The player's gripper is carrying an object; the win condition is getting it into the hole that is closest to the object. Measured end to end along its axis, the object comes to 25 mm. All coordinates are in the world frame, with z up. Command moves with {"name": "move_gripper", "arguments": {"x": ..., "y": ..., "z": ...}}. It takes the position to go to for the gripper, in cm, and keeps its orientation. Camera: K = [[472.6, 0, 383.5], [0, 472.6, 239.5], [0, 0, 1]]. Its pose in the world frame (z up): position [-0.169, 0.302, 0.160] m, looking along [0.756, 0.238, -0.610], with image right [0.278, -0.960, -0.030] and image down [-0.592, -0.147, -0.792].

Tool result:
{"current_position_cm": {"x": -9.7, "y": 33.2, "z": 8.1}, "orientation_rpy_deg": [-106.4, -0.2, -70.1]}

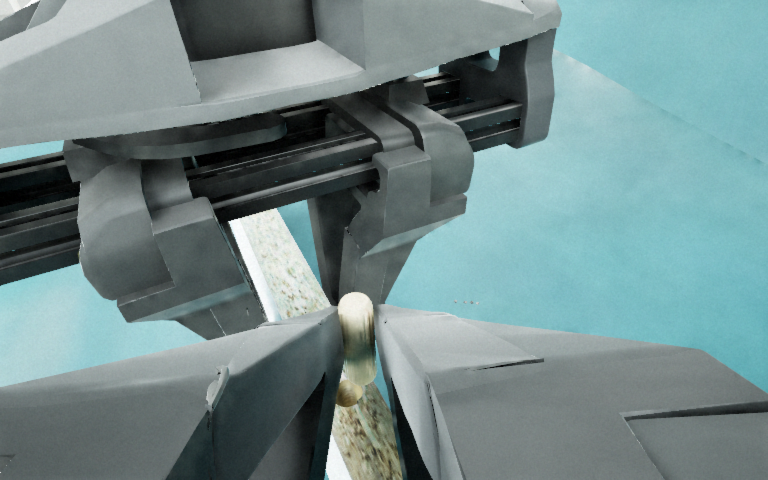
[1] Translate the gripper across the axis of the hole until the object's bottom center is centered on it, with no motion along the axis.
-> {"name": "move_gripper", "arguments": {"x": -9.8, "y": 33.6, "z": 8.1}}
